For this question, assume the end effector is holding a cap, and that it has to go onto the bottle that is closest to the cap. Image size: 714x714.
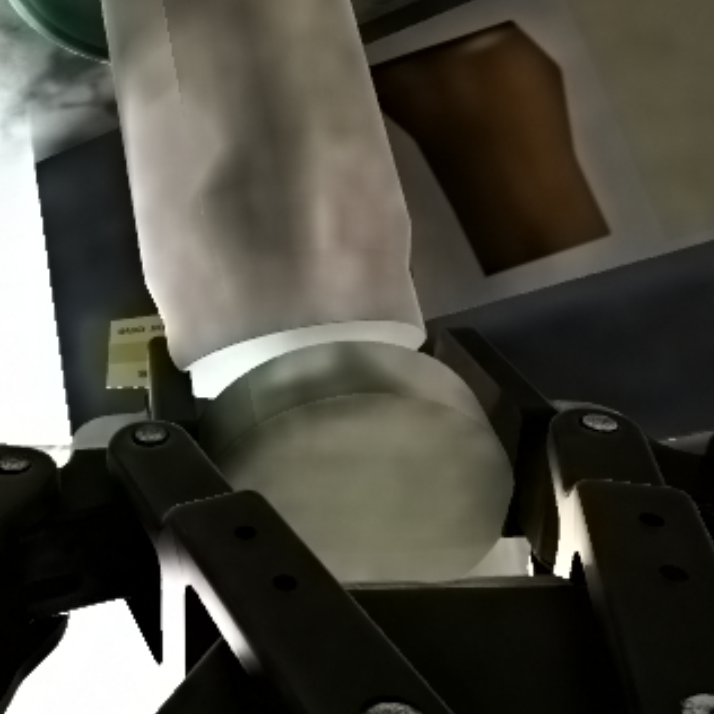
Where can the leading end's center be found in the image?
(333, 462)

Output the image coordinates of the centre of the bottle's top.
(298, 364)

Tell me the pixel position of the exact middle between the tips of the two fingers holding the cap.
(306, 373)

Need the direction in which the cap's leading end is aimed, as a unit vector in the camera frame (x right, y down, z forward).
[-0.02, -0.55, 0.84]

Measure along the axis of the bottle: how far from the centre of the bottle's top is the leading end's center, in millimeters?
17.6 mm

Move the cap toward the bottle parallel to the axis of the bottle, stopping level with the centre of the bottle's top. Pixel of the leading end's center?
(311, 361)

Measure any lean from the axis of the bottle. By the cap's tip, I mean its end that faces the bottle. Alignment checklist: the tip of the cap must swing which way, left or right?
right

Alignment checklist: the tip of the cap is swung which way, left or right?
left

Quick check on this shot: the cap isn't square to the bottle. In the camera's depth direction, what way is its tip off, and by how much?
Away from the camera, 38°

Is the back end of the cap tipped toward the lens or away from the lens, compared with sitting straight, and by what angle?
Toward the lens, 38°
